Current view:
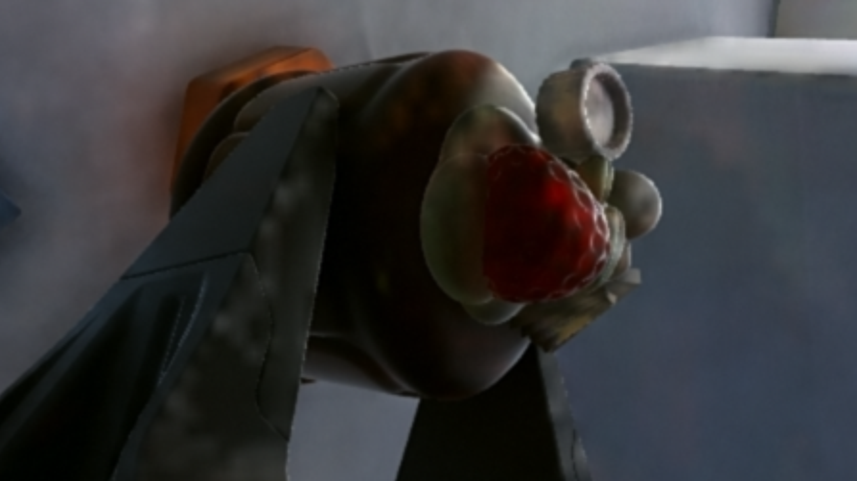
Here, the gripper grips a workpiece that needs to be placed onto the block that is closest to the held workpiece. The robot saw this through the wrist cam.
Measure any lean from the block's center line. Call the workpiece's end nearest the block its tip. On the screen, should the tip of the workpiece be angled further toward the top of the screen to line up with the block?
Yes

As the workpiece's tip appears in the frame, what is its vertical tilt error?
Tip tilted down

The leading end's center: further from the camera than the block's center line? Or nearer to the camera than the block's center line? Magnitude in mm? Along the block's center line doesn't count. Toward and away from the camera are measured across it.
Nearer, 4.1 mm

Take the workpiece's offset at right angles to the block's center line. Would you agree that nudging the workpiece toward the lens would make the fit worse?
Yes

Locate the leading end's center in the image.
(307, 222)

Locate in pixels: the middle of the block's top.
(298, 161)

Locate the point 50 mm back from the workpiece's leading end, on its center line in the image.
(522, 219)

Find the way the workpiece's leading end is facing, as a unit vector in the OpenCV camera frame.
[-0.69, 0.06, 0.72]

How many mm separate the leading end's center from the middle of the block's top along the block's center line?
14.4 mm

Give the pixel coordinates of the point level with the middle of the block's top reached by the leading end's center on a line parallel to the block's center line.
(267, 207)

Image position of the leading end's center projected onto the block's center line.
(339, 172)
